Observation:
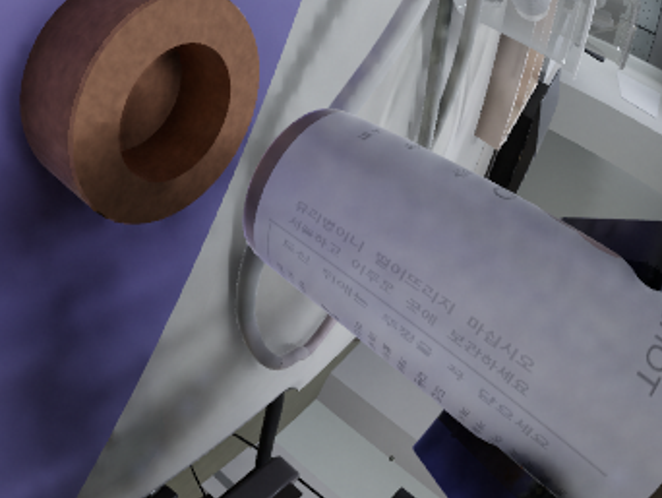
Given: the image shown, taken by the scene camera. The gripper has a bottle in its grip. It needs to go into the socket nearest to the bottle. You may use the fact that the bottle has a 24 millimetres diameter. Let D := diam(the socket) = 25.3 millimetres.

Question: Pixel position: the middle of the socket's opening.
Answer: (179, 115)

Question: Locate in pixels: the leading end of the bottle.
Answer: (298, 182)

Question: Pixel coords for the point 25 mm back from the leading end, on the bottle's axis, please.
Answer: (443, 273)

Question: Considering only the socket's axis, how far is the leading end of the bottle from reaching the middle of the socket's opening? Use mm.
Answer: 24 mm

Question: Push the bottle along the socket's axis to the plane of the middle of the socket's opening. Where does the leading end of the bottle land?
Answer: (185, 119)

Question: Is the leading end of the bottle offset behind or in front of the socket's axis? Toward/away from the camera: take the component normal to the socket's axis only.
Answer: behind

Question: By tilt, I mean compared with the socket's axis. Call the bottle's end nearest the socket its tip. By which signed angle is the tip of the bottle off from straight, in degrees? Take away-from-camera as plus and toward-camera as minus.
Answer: +8.9°

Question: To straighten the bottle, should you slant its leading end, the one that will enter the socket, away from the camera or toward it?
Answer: toward

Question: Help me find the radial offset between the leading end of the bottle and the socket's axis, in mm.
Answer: 2
